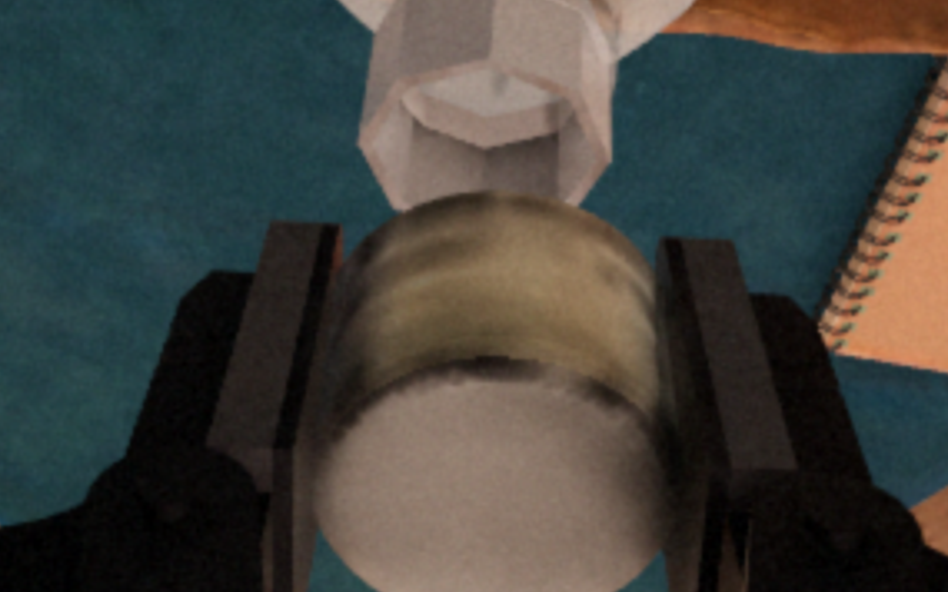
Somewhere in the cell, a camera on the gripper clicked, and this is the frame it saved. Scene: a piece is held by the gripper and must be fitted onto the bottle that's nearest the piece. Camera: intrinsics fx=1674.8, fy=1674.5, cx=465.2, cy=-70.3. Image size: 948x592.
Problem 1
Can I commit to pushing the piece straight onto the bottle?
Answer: No. Tilt the piece's tail end 10 degrees farther from the camera, pivoting on its leading end. Shift the piece 2 mm left and 1 mm closer to the camera. Then guide it straight on.
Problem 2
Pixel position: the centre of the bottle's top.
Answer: [484, 152]
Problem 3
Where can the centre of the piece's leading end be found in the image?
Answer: [496, 329]
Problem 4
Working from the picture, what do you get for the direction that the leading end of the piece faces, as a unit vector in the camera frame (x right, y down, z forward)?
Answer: [0.02, -0.46, 0.89]
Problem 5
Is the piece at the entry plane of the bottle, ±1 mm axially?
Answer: No
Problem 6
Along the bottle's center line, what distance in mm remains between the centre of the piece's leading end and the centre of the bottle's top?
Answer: 23 mm
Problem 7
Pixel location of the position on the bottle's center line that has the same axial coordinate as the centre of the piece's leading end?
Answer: [474, 324]
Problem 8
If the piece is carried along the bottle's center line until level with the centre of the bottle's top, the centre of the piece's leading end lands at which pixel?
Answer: [504, 156]
